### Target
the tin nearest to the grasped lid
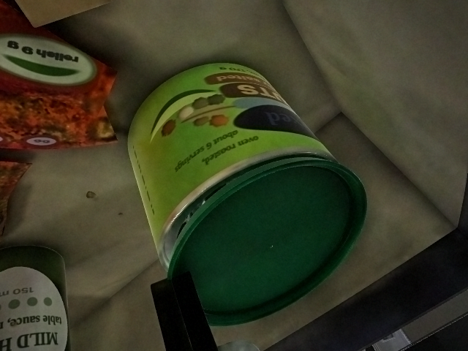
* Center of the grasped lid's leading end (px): (269, 245)
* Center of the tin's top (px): (258, 227)
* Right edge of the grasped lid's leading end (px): (354, 190)
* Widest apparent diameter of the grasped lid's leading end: 211 px
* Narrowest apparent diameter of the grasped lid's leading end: 125 px
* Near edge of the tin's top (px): (228, 173)
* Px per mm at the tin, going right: 2.3
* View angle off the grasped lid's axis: 55.7°
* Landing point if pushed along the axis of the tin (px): (259, 225)
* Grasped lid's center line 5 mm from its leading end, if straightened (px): (275, 255)

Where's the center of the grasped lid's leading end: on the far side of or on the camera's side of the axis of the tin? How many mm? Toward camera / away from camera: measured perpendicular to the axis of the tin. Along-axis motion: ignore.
Camera's side, 1.0 mm

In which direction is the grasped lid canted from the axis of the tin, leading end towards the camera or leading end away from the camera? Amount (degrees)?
Away, 11.5°

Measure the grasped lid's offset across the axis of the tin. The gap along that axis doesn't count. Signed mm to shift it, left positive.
0.7 mm

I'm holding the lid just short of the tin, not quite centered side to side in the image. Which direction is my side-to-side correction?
Leftward.

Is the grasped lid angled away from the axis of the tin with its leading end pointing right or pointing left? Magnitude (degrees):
Left, 4.6°

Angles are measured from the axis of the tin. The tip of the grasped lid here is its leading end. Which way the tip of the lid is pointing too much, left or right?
It points too much to the left.
